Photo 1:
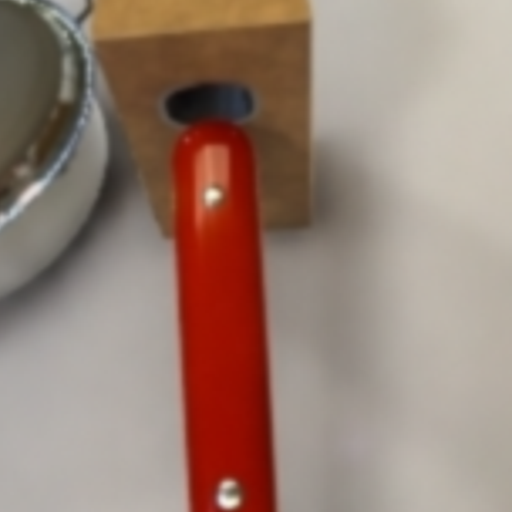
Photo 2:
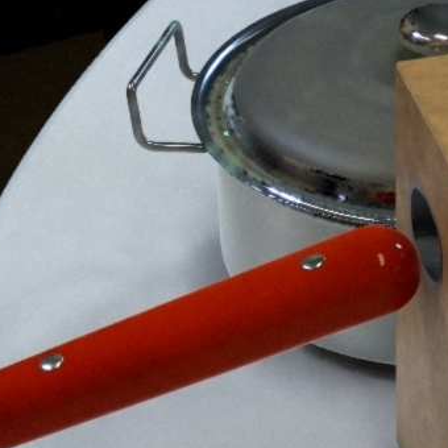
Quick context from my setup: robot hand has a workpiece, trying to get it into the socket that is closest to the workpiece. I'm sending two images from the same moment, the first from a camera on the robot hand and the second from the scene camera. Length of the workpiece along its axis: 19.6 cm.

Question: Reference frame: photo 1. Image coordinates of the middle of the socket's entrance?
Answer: (209, 106)

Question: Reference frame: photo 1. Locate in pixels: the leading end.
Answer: (212, 121)

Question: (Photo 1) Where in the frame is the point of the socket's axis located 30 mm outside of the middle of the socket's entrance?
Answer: (212, 235)

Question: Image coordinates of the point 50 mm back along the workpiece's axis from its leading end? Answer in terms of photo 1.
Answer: (226, 375)

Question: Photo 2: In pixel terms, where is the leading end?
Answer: (418, 253)

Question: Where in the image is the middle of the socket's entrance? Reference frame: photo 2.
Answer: (425, 234)

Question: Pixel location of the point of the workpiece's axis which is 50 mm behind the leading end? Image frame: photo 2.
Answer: (156, 353)

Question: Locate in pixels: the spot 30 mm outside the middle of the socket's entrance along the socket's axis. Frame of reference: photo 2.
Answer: (261, 260)

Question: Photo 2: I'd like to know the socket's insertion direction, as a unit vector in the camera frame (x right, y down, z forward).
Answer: [0.97, -0.15, 0.17]

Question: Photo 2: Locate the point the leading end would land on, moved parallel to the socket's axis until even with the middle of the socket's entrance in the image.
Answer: (425, 252)

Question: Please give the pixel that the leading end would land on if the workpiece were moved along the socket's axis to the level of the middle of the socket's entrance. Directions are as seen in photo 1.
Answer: (211, 116)

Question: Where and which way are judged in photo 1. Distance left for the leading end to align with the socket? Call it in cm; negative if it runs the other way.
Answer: 0.05

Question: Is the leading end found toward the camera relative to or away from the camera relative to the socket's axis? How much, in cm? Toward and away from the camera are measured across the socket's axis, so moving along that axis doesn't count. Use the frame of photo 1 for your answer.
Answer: away, 0.37 cm

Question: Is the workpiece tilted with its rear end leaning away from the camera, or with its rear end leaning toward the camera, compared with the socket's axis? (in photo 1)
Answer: away

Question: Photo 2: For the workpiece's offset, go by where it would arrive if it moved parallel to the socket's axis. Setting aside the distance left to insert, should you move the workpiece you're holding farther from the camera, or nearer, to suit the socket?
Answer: Nearer

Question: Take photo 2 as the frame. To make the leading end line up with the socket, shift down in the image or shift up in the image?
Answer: up

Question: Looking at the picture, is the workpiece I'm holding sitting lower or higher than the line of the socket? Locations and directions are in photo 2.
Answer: lower
